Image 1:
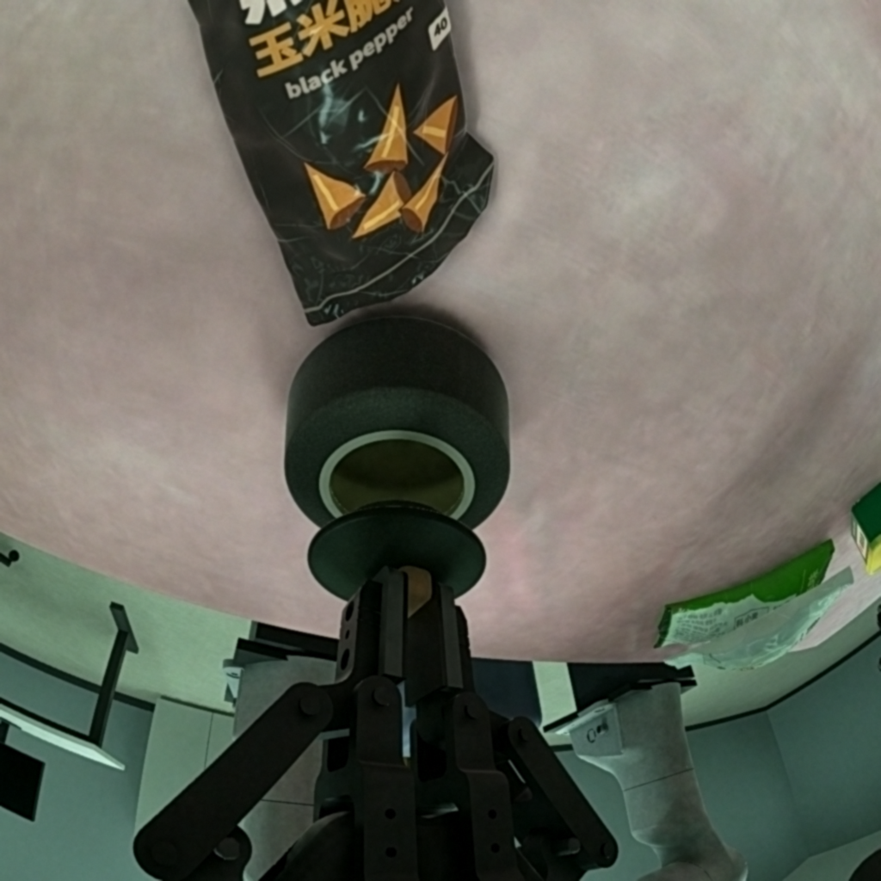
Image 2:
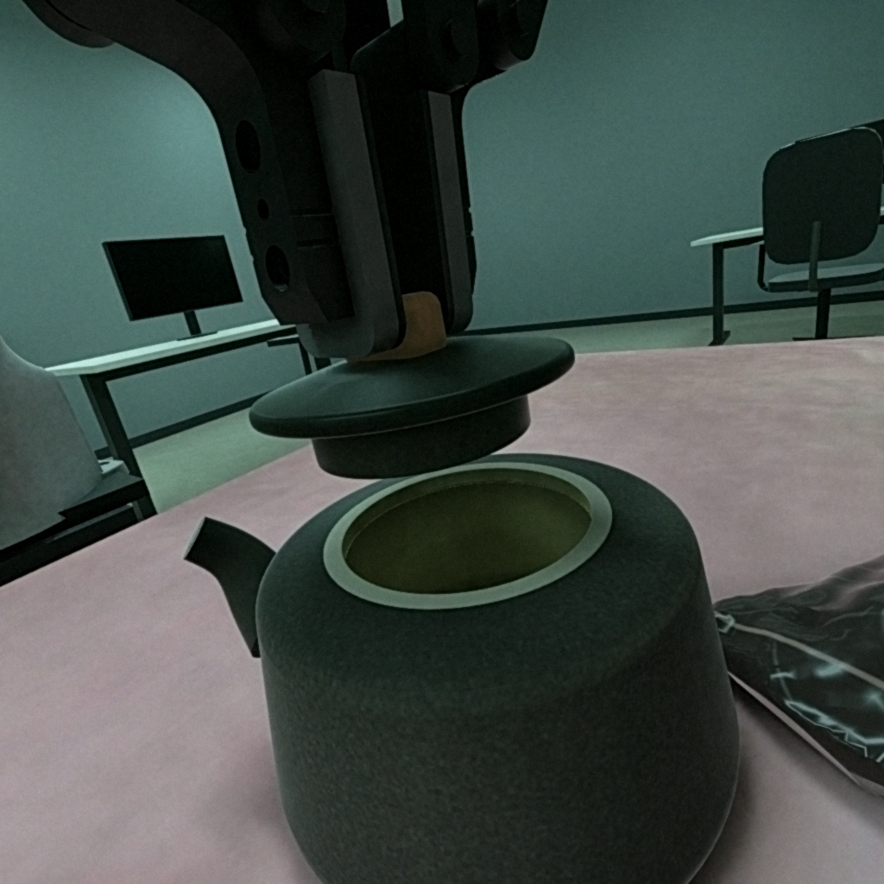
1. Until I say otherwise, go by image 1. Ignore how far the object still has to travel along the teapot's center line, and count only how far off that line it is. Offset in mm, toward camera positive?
-5.1 mm
